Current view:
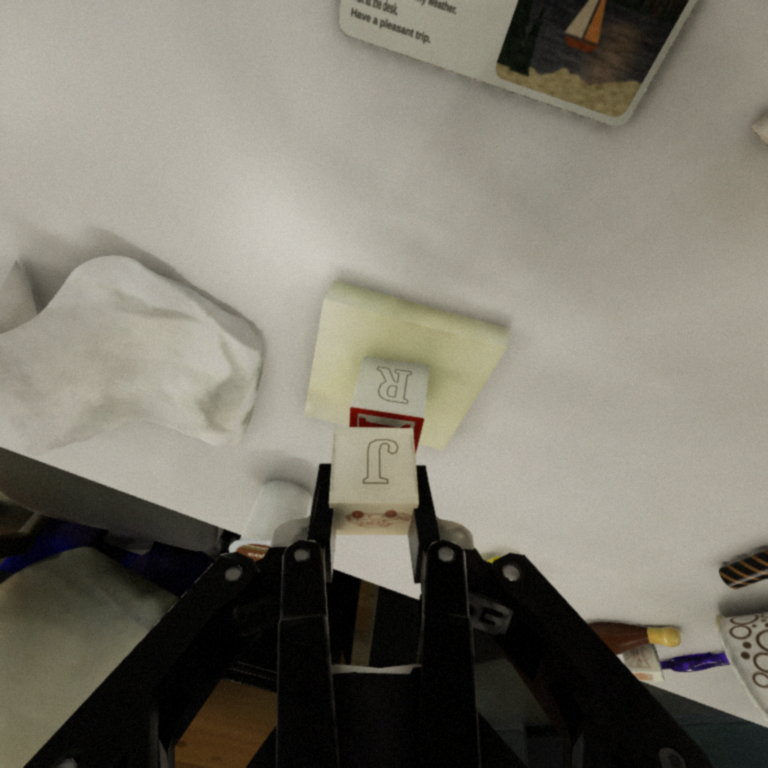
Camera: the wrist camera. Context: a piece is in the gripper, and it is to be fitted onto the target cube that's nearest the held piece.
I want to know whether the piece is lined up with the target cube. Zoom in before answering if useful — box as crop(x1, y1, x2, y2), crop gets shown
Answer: crop(260, 360, 420, 520)
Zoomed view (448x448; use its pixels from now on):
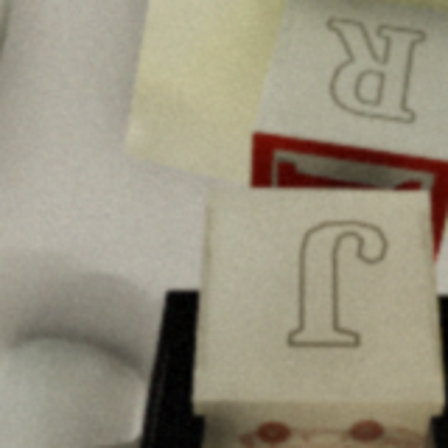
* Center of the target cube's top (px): [347, 211]
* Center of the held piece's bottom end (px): [315, 243]
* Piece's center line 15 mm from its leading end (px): [315, 338]
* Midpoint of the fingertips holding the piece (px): [314, 340]
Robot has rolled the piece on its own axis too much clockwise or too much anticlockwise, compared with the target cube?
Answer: anticlockwise
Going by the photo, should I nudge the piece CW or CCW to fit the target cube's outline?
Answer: Nudge it 2° CW.
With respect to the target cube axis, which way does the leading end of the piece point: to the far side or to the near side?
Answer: Near side
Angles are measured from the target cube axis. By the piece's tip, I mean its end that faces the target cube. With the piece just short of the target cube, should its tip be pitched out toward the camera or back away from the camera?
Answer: Back away from the camera
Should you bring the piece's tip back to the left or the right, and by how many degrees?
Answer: The right, 9°
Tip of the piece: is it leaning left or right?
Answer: Left.
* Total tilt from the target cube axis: 10°
